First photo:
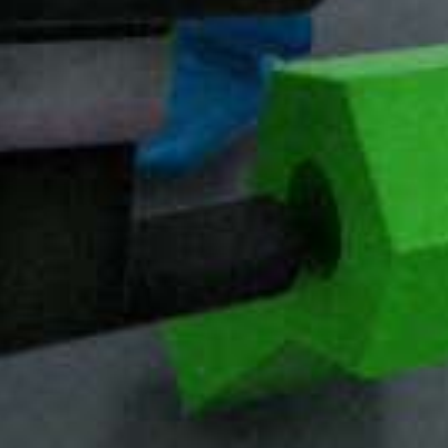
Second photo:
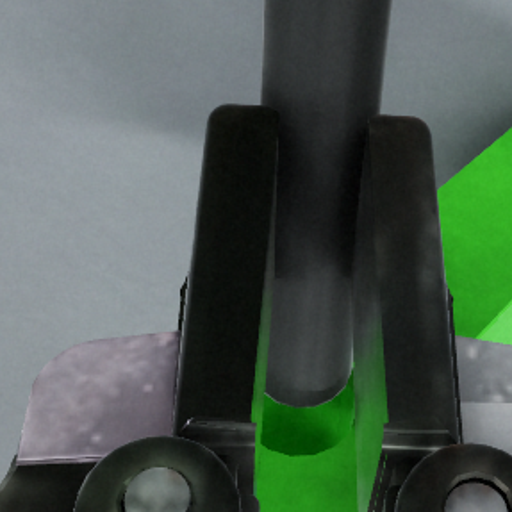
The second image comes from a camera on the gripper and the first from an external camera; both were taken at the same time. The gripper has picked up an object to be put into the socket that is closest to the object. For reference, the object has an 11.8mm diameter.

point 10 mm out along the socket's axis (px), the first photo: [233, 234]
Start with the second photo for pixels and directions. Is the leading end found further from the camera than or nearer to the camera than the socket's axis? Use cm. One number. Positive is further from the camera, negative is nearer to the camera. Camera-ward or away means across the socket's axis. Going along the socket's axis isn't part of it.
0.22
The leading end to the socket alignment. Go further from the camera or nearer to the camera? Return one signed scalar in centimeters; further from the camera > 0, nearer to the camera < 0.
-0.22
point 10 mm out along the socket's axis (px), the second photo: [303, 354]
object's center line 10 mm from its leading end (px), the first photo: [204, 257]
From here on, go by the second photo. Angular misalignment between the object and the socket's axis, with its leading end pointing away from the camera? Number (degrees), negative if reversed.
-1
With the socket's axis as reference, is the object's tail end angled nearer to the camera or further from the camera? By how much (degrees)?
1° further
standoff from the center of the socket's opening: 0.33 cm
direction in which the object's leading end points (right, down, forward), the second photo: [-0.09, 0.76, 0.64]
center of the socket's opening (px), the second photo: [298, 406]
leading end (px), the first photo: [284, 241]
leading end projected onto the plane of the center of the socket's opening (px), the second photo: [299, 390]
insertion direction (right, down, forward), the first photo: [0.90, -0.21, 0.40]
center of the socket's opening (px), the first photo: [313, 220]
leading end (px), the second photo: [301, 373]
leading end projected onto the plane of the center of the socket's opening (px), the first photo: [310, 236]
